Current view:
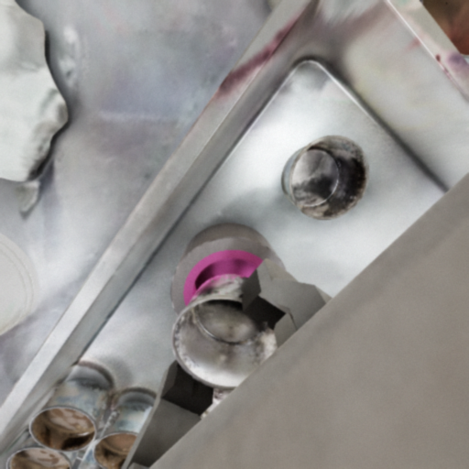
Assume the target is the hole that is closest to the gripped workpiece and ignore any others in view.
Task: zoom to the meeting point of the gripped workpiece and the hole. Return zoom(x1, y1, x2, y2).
zoom(160, 250, 290, 380)
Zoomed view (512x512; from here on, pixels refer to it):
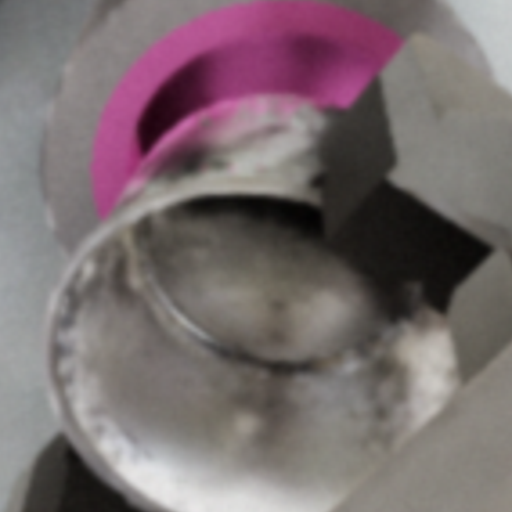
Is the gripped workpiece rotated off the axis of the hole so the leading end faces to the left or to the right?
Right
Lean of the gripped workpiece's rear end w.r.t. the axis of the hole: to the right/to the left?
Left
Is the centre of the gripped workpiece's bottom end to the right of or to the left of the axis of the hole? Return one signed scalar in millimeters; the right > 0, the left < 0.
0
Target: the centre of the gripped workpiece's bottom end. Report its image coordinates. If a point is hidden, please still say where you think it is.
(284, 234)
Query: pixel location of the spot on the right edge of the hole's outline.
(430, 157)
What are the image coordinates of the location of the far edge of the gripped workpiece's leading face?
(296, 368)
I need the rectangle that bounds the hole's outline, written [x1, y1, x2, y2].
[126, 32, 430, 302]
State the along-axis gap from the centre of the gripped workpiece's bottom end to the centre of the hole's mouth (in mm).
14 mm
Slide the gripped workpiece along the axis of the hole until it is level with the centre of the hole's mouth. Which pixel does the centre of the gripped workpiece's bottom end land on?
(278, 174)
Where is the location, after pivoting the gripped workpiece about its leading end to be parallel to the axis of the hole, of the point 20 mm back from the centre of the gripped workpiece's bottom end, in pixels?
(295, 354)
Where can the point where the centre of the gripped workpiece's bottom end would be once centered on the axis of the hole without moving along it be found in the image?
(286, 234)
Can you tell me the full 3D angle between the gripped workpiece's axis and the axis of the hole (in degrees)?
10°
